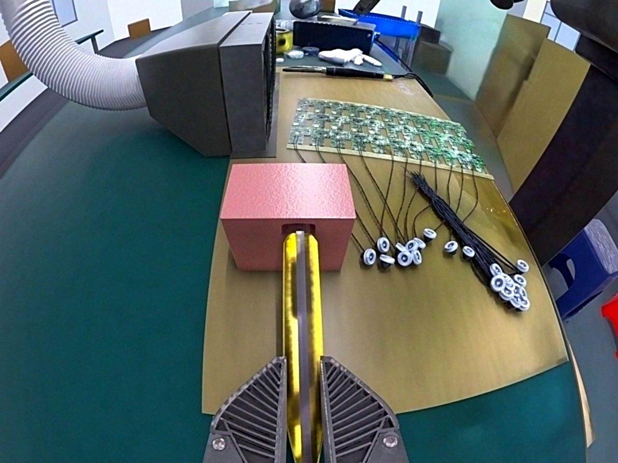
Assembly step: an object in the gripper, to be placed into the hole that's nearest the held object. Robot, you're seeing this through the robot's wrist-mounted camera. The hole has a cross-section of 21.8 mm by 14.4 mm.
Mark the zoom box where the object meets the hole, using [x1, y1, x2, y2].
[200, 150, 400, 350]
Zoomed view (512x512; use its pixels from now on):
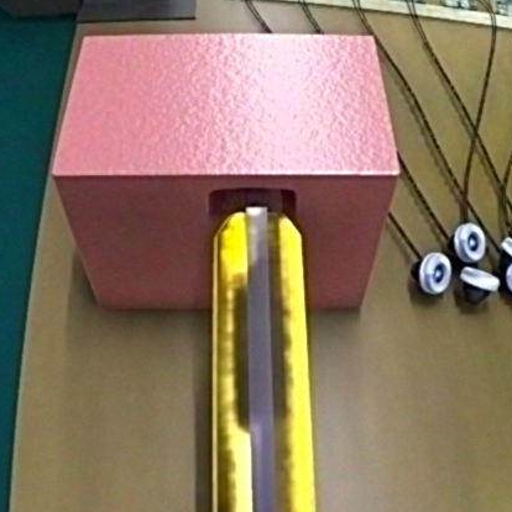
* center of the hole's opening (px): [252, 206]
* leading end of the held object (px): [257, 221]
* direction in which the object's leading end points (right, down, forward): [-0.03, -0.85, 0.53]

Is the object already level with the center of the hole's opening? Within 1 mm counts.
no
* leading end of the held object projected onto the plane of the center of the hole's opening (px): [256, 193]

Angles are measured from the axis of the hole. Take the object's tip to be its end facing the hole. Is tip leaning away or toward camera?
toward

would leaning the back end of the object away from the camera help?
no

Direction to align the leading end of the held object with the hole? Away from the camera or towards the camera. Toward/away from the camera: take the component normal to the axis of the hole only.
away

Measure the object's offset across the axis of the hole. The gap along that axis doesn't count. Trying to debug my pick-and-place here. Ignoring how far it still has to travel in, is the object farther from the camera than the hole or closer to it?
Closer

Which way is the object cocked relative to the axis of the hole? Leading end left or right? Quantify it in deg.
0°

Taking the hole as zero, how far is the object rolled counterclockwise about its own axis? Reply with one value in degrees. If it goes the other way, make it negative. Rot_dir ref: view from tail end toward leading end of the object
2

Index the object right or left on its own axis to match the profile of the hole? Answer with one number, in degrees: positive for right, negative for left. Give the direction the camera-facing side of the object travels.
2

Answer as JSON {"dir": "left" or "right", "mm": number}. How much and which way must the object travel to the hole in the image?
{"dir": "left", "mm": 1.0}

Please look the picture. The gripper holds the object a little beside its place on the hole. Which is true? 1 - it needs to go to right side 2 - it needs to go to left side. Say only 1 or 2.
2
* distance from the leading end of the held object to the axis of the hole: 5.1 mm
